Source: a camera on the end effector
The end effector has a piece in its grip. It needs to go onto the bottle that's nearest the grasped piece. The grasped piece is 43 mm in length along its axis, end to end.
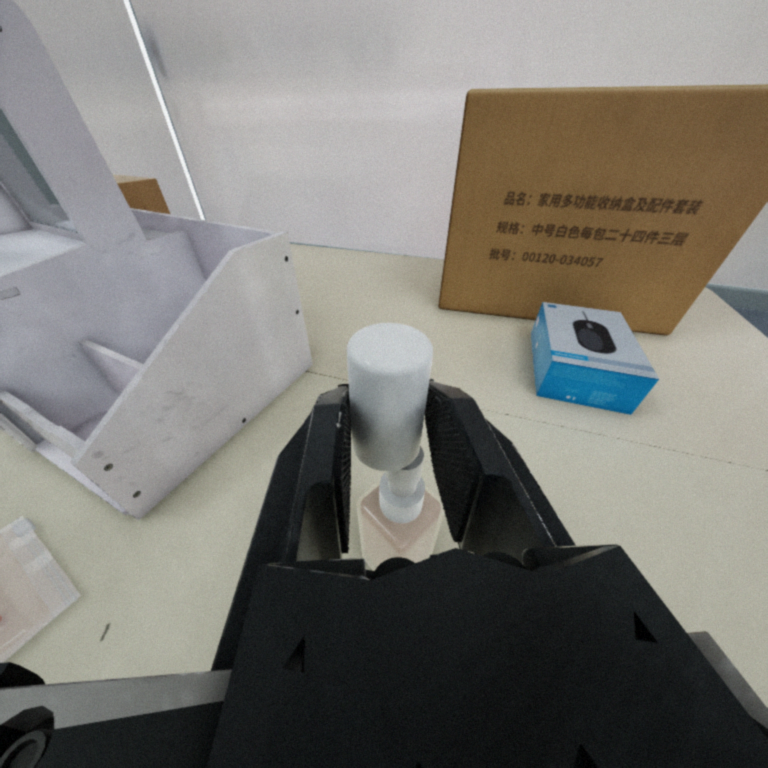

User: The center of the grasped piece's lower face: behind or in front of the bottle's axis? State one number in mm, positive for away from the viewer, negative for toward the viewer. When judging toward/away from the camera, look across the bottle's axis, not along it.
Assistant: -1.8
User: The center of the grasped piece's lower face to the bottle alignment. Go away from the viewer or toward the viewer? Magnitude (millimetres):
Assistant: Away, 1.8 mm
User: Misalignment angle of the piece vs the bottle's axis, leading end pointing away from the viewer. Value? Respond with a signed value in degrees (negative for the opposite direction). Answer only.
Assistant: 0
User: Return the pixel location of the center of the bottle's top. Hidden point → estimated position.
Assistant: (405, 452)
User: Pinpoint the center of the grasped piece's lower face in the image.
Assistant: (386, 442)
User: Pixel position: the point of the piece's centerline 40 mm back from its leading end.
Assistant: (389, 349)
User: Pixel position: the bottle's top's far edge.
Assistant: (405, 436)
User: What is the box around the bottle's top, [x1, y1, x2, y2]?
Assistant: [385, 436, 424, 468]
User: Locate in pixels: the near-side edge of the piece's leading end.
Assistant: (383, 472)
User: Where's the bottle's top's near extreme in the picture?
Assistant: (404, 468)
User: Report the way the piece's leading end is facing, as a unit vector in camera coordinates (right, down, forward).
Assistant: [-0.02, 0.75, 0.66]
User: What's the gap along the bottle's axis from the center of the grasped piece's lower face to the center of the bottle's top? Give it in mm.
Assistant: 7.5 mm
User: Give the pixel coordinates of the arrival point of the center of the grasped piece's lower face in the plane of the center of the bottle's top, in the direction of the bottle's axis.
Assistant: (386, 455)
